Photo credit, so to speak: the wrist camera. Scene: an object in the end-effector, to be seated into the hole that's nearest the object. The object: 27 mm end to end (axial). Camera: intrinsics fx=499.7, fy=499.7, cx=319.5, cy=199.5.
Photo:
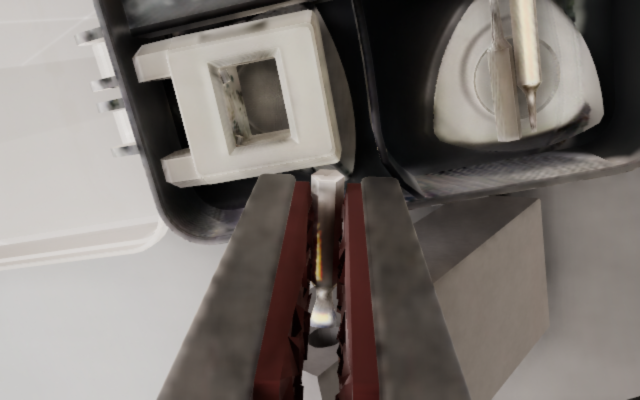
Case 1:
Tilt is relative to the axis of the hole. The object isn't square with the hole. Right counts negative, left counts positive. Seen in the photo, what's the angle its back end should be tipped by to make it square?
10.5°
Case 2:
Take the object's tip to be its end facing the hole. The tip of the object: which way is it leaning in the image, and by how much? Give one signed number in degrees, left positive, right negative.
10.5°
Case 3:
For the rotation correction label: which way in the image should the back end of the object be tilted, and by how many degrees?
Left, 10.5°
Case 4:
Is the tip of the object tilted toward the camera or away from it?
away
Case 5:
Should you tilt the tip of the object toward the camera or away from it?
toward
